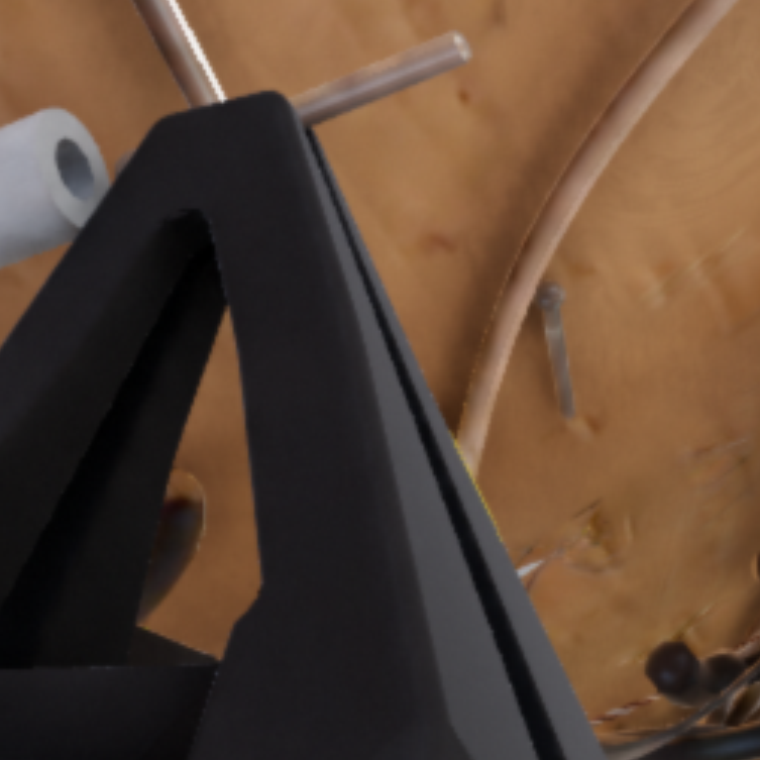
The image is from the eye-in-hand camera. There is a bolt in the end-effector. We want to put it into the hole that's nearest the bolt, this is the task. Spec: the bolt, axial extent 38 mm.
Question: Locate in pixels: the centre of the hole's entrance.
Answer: [74, 169]
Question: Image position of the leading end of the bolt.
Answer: [121, 184]
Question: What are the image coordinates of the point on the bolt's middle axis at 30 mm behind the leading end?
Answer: [390, 73]
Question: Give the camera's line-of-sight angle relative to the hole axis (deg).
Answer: 61°
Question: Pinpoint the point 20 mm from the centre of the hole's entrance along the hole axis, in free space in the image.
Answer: [253, 97]
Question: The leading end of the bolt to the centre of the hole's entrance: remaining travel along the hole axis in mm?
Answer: 0.3 mm
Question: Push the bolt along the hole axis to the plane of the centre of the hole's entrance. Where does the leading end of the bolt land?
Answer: [119, 185]
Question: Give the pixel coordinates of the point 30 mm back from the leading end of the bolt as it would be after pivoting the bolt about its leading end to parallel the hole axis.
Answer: [387, 79]
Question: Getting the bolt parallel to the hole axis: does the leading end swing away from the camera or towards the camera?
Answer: away
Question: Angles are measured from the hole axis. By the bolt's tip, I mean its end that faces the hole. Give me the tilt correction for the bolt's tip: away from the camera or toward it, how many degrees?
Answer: Away from the camera, 4°
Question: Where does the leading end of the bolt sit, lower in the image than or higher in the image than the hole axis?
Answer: lower
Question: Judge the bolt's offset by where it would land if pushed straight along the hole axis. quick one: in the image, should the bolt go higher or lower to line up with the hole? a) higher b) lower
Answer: a
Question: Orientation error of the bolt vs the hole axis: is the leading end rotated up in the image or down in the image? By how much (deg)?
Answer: down, 1°
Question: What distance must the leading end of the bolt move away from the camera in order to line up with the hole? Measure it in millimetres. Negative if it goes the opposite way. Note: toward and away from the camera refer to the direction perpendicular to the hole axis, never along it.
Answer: -7.7
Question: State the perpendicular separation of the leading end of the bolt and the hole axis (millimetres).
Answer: 8.3 mm
